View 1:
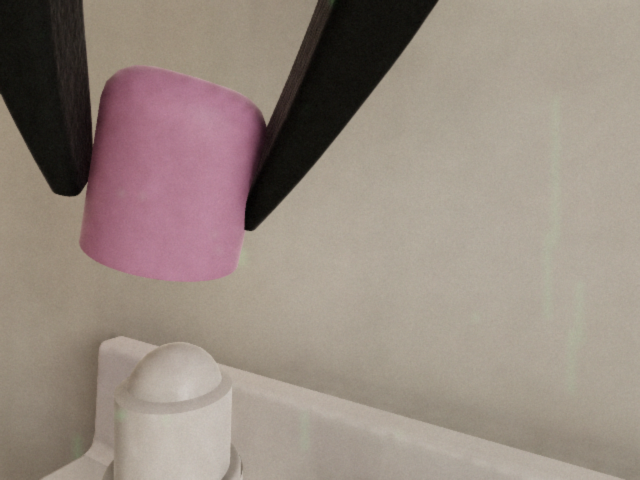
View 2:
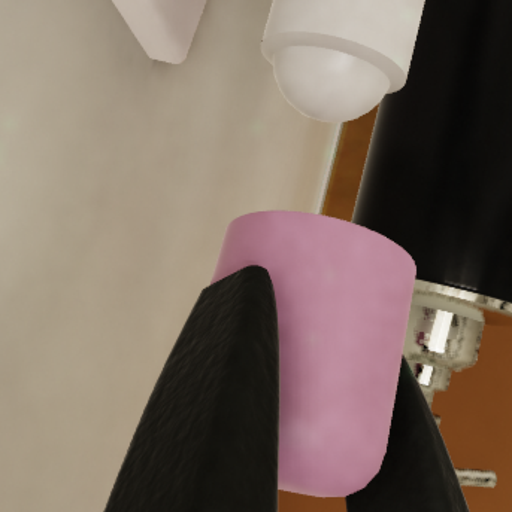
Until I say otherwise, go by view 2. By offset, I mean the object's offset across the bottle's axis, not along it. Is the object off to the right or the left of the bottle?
It's off to the right.
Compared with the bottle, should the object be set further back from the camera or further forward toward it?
Further back
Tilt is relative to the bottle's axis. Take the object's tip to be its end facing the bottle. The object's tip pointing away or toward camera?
away
